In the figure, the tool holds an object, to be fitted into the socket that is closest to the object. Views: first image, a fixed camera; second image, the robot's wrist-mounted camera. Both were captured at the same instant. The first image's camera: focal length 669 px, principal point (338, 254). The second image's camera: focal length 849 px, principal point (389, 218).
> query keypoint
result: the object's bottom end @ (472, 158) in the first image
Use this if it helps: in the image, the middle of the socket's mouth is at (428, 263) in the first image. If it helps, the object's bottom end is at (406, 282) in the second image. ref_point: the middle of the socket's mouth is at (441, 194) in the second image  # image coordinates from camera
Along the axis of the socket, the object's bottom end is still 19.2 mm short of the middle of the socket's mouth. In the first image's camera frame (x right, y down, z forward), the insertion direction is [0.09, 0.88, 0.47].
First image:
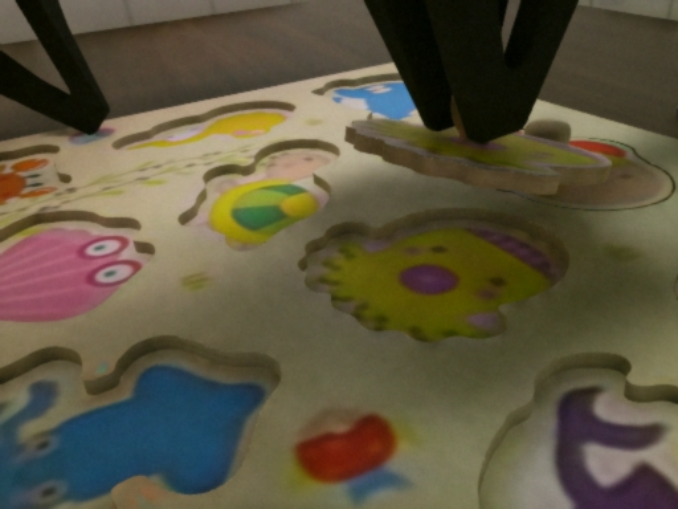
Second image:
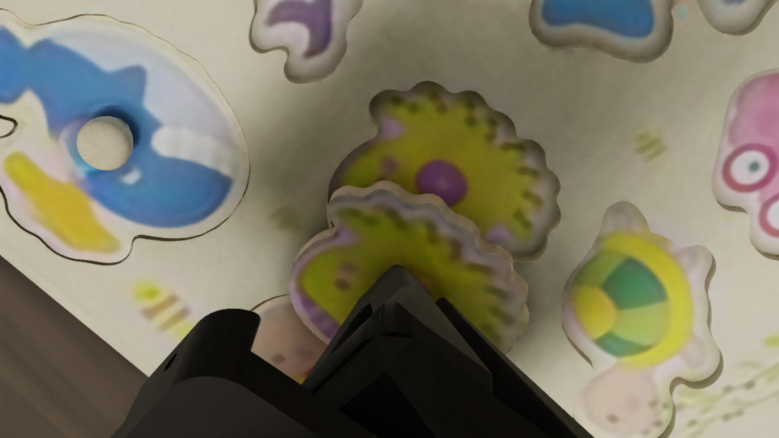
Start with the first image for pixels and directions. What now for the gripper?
Tilt the object's back end 10° left and 10° towards the camera, pivoting on its leading end. Shift the object 10.0 mm left and 13.9 mm towards the camera. Then guide it straight in.
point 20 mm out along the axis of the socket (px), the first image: (426, 179)
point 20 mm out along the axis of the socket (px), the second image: (441, 230)
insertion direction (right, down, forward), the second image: [0.06, -0.44, 0.89]
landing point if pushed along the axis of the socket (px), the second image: (409, 245)
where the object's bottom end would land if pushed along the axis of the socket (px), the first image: (472, 234)
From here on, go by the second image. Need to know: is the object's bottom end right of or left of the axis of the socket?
left
